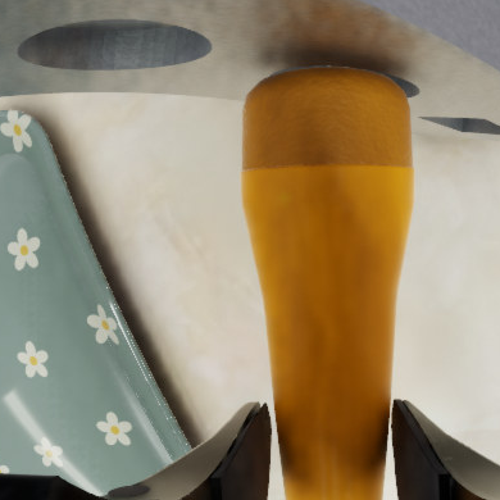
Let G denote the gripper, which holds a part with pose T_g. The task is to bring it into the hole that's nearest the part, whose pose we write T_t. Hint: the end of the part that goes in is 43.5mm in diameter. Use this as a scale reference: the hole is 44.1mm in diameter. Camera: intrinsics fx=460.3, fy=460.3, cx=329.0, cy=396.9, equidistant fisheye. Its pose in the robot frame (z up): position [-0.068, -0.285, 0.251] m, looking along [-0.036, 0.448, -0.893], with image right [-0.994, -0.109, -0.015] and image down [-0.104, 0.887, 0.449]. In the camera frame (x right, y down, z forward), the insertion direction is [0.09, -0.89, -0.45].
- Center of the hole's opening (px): [344, 84]
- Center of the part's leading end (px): [325, 74]
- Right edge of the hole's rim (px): [418, 94]
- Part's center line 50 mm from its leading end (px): [329, 254]
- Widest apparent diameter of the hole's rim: 152 px
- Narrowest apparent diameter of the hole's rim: 30 px
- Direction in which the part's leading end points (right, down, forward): [-0.02, -0.89, -0.45]
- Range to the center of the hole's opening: 14.5 cm
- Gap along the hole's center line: 1 mm
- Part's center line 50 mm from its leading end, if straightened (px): [309, 253]
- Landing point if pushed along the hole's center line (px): [325, 70]
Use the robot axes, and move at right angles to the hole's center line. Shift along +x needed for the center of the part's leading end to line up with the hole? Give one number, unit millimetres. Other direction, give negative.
-5
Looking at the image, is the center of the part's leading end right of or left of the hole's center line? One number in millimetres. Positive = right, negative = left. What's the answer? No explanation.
-6
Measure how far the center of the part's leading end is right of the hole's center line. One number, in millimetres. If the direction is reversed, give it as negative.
-6
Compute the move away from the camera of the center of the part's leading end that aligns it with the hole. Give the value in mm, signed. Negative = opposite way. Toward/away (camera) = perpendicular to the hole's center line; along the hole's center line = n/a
16
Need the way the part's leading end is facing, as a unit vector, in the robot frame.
[0.13, -0.99, 0.00]
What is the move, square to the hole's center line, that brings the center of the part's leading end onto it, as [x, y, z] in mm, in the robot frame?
[-5.1, -0.1, -16.1]
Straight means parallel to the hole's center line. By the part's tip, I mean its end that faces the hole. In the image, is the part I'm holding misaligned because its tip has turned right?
No
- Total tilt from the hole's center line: 6.3°
